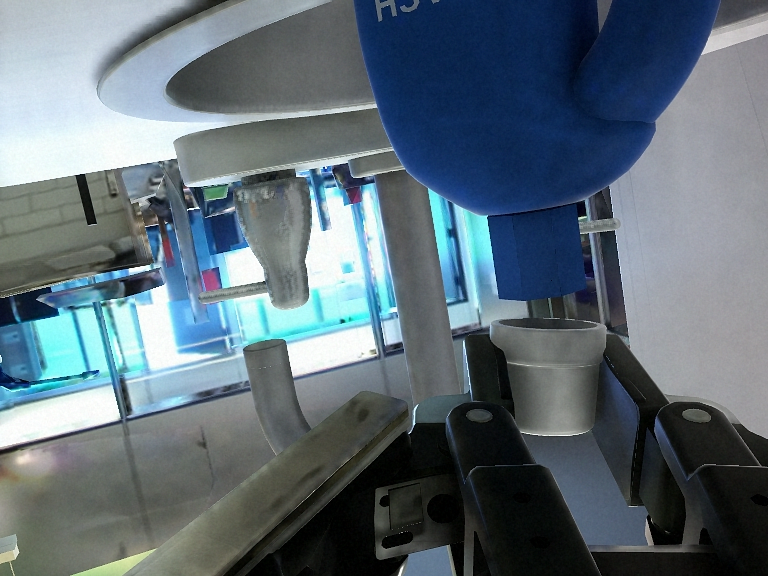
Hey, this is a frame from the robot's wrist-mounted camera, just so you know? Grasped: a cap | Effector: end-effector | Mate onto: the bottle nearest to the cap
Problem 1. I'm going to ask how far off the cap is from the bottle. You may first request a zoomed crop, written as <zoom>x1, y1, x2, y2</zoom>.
<zoom>460, 240, 660, 440</zoom>
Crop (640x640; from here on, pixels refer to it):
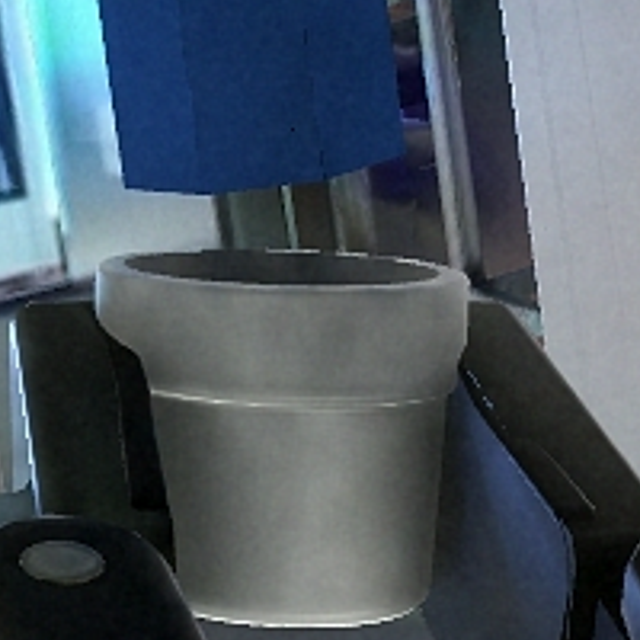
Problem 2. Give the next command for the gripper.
Swing the cap's tail end 9° right and 7° to the far side, pivoting on its leading end. Then guide it straight on.
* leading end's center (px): (279, 267)
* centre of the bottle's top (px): (263, 162)
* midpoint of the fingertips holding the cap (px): (252, 413)
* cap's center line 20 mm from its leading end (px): (272, 549)
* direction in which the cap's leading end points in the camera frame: [0.01, -1.00, -0.06]
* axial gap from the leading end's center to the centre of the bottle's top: 7.5 mm
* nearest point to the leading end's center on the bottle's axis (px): (278, 266)
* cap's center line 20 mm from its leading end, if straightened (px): (318, 538)
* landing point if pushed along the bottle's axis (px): (264, 162)
